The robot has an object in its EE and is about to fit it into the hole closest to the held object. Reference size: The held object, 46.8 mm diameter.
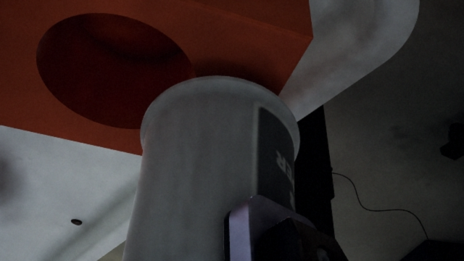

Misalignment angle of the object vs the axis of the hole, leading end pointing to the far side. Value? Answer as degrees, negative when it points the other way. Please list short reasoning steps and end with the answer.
If it were straight, the object would be seen about 52° from end-on
It's seen about 43° from end-on
Its back end leans 52 - 43 = 9° to the near side, so its leading end points to the far side
So: 9
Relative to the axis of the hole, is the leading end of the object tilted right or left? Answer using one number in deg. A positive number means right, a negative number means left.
2
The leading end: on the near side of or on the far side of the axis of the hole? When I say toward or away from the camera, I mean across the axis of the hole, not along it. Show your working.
Leading end at (220,139), hole at (118,79)
Gap along the axis ≈ 14.8 mm
Pushed straight in, it lands at (222,102)
Its miss has a component of 4.0 px to the far side
Scale that way ≈ 2.21 px/mm
Offset = 4.0 / 2.21 = 1.8 mm
So: Far side
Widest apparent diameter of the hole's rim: 165 px
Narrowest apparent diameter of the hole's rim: 110 px
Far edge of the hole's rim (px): (116,127)
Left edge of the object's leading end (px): (141,123)
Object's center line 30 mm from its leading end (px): (213,221)
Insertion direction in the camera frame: [0.04, -0.77, 0.63]
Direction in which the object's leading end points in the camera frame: [0.03, -0.66, 0.75]
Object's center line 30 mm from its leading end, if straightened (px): (213,231)
